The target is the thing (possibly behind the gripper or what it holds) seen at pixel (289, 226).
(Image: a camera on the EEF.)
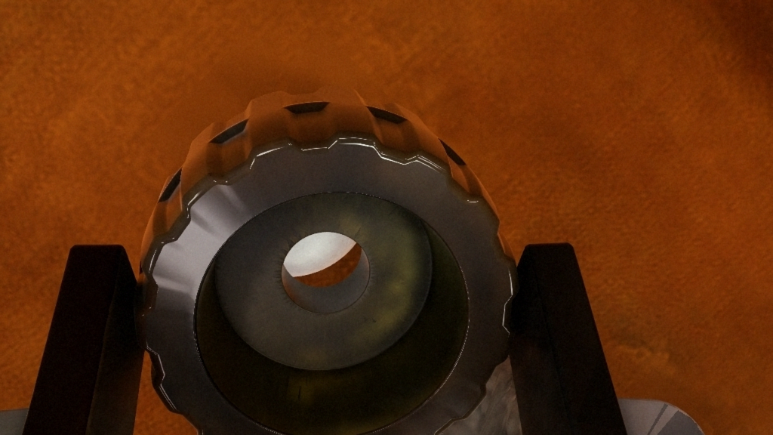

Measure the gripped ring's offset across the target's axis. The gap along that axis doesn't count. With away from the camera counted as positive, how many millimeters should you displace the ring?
-2 mm

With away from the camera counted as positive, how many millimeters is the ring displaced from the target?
2 mm

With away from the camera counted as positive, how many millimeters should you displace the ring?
-2 mm

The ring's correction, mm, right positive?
-6 mm

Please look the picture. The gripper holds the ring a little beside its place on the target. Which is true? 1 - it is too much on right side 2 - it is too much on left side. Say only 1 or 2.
1

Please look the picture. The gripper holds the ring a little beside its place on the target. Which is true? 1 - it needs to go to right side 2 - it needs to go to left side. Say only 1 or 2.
2

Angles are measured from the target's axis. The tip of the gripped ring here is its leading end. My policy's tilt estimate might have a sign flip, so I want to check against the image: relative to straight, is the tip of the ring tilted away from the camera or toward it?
The tip is tilted away from the camera.

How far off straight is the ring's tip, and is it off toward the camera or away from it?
5°, away from the camera

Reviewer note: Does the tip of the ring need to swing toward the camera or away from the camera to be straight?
The tip needs to swing 5° toward the camera.
